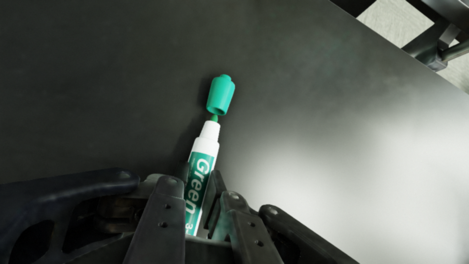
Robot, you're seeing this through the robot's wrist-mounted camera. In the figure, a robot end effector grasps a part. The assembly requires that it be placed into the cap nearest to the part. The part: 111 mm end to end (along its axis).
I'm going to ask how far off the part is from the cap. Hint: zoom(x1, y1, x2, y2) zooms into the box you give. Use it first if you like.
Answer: zoom(170, 80, 270, 180)
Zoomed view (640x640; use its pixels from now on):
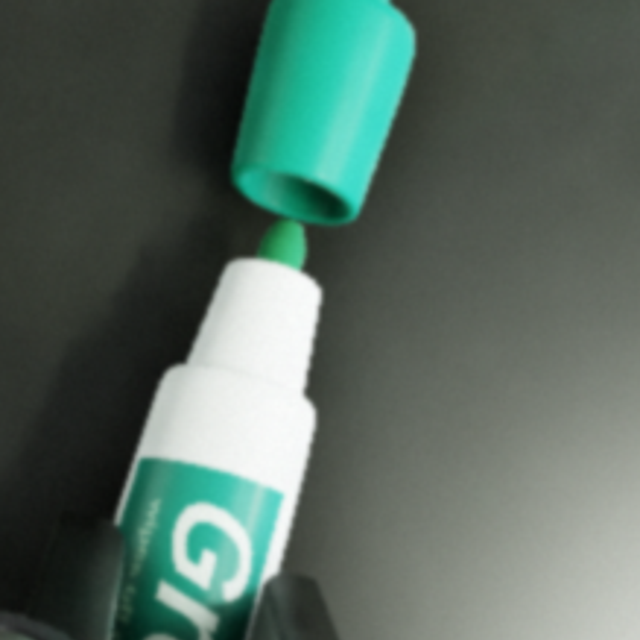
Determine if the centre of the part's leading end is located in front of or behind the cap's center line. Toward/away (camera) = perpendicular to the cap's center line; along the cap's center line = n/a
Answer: in front
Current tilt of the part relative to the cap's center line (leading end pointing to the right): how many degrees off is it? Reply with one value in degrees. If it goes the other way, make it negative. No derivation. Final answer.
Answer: -0.8
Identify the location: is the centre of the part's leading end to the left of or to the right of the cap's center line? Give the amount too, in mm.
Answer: 0.4 mm right
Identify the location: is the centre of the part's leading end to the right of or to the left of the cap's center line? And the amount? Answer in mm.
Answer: 0.4 mm right
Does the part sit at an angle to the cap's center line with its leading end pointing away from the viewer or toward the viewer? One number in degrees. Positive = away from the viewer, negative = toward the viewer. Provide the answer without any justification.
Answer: 4.9
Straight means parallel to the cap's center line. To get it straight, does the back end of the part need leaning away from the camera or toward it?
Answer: Away from the camera
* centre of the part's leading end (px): (290, 223)
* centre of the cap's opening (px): (294, 197)
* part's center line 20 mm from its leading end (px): (243, 385)
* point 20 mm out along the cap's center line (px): (245, 357)
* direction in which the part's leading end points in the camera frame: [0.22, -0.91, 0.34]
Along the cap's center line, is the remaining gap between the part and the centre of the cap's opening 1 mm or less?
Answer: no
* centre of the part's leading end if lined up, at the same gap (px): (284, 228)
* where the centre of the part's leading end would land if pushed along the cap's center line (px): (299, 191)
